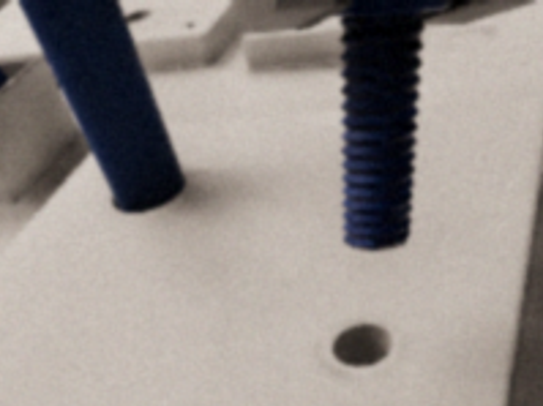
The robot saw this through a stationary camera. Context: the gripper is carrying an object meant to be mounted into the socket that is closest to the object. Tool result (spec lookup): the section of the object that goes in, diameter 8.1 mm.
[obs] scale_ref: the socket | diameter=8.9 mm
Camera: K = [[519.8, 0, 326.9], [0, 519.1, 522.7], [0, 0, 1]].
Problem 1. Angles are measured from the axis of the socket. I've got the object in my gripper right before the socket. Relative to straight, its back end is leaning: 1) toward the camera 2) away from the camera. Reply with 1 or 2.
2
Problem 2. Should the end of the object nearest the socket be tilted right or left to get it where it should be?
right
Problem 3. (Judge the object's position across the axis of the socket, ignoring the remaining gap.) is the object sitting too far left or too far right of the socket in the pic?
too far right
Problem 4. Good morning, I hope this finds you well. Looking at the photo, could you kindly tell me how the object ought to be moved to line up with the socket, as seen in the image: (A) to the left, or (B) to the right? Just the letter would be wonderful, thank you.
A
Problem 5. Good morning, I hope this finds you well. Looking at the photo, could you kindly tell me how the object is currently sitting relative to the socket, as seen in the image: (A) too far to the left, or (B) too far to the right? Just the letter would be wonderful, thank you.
B
